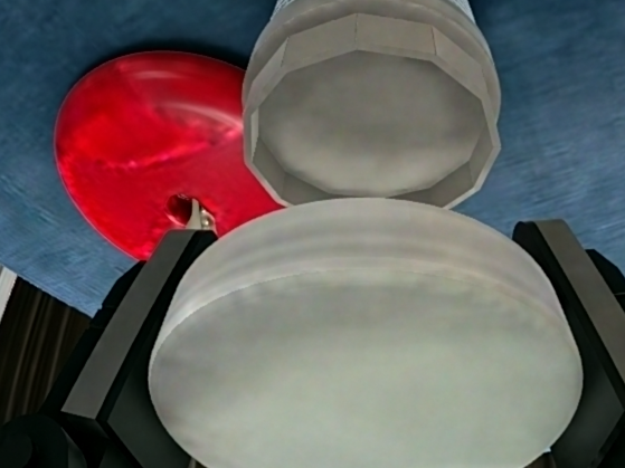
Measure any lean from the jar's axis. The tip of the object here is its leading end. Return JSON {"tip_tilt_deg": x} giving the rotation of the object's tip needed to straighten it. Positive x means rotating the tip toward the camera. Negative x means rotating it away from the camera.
{"tip_tilt_deg": 18}
